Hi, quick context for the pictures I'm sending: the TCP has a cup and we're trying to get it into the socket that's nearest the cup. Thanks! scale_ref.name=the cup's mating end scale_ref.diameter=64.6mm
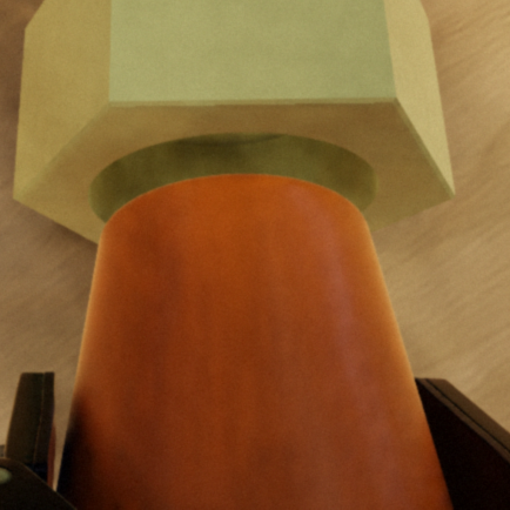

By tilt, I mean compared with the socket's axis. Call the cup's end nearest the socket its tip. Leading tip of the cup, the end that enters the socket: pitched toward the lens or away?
Away

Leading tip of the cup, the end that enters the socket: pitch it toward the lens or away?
Toward the lens

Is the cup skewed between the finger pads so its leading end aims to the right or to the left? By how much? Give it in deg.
Right, 2°

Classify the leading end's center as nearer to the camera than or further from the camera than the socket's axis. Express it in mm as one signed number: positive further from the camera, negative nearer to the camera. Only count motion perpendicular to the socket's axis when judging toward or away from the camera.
-15.7

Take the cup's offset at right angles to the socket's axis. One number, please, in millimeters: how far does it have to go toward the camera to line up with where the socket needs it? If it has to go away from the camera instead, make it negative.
-15.7 mm

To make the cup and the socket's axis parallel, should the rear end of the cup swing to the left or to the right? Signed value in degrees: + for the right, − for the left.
-1
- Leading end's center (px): (229, 228)
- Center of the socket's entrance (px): (228, 199)
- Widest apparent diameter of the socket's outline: 291 px
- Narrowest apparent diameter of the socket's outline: 114 px
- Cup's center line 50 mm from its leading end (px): (241, 464)
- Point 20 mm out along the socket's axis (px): (231, 277)
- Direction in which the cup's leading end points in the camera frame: [0.03, -0.90, 0.43]
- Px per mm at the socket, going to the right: 4.2
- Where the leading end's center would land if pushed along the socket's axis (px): (227, 172)
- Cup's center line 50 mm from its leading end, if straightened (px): (238, 466)
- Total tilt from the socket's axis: 4°
